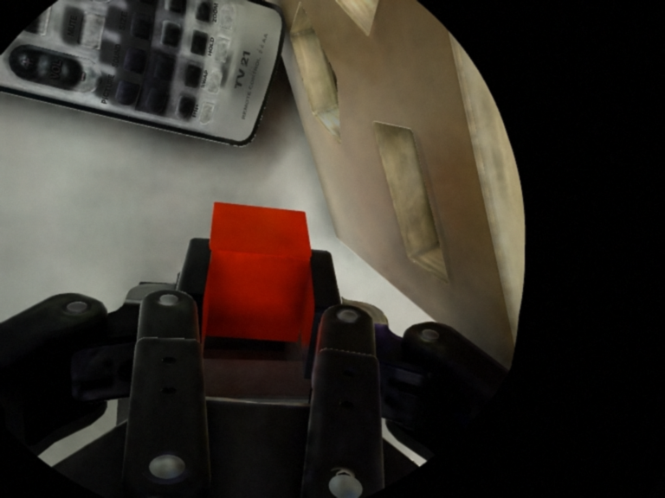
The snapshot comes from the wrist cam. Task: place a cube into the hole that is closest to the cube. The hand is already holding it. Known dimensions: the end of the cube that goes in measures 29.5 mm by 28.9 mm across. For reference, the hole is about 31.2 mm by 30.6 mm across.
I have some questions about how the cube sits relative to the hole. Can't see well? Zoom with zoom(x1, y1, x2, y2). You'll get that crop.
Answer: zoom(160, 210, 380, 430)
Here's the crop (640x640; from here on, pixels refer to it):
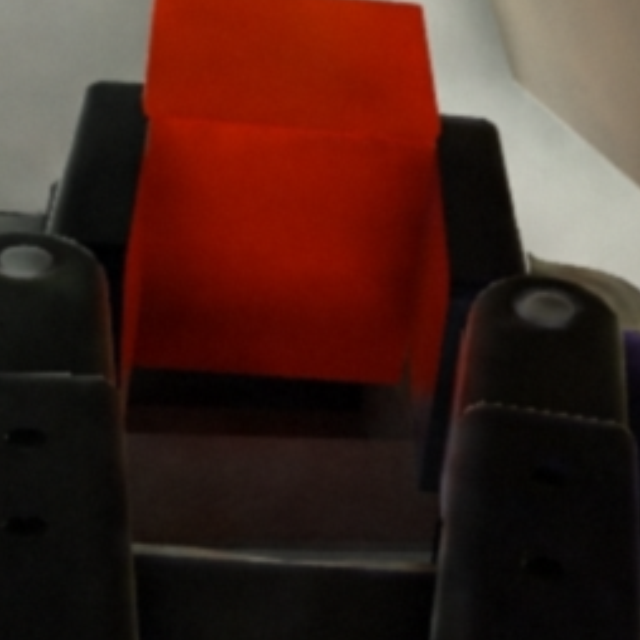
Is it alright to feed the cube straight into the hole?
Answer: Not yet. Tilt the cube's back end 16.8° to the far side, pivoting on its leading end. Roll it 4.2° counterclockwise, as seen from its back end. Move the cube 2.7 mm to the near side. Then push it straight in.
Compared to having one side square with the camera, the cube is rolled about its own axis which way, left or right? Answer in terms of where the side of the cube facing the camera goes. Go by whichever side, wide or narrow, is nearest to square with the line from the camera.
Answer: Right
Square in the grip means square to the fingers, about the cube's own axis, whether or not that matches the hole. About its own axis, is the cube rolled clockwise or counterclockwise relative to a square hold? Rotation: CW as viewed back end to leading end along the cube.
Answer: Counterclockwise
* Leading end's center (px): [261, 291]
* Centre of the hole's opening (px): [254, 377]
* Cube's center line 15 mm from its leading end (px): [277, 176]
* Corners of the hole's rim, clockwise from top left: [106, 320], [369, 331], [417, 441], [115, 432]
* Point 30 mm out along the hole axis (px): [282, 110]
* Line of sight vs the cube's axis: 53.9°
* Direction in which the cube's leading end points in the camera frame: [-0.18, 0.85, 0.49]
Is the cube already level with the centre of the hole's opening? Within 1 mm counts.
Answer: No
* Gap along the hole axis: 8.9 mm
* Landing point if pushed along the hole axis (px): [253, 368]
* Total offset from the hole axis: 2.7 mm
